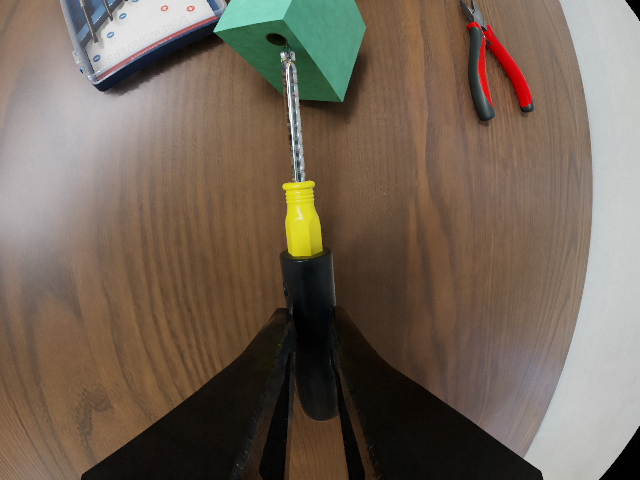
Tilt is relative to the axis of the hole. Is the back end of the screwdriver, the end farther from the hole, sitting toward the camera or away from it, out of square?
Away from it
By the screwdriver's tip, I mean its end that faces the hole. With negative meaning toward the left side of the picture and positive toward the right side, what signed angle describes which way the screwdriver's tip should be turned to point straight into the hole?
+24°
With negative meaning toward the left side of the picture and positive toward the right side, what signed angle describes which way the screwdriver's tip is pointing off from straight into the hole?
-24°
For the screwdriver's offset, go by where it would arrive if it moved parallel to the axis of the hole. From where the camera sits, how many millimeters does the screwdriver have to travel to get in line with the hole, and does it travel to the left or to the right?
4 mm, to the left
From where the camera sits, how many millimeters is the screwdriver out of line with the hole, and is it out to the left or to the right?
4 mm, to the right
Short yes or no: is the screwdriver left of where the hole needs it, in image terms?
No
